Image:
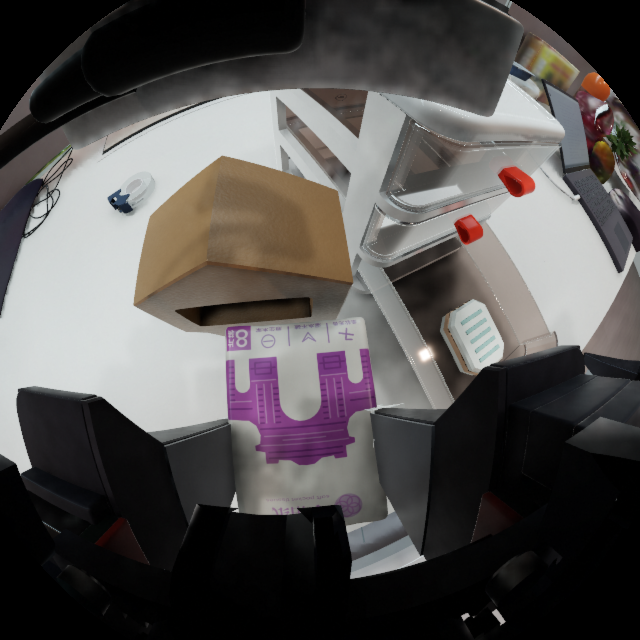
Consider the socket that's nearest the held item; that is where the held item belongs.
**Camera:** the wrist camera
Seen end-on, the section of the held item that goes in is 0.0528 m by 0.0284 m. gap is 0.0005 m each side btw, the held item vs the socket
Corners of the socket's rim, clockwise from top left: [171, 309], [313, 295], [311, 317], [200, 326]
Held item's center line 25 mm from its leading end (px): [300, 392]
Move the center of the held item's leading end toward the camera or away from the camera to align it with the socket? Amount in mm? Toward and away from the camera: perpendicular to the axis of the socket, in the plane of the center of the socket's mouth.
1 mm toward
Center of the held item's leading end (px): [295, 331]
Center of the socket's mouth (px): [246, 313]
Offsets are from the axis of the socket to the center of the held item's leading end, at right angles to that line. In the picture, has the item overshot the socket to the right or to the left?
It has overshot to the right.
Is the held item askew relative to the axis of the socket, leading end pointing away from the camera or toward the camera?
Away
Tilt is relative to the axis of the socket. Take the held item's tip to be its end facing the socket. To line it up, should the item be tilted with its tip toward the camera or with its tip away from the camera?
Tilt it 6° with its tip toward the camera.
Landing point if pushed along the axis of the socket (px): [294, 311]
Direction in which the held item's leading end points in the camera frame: [-0.10, -0.94, 0.33]
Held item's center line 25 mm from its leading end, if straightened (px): [300, 393]
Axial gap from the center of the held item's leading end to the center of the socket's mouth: 8 mm
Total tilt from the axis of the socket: 6 deg
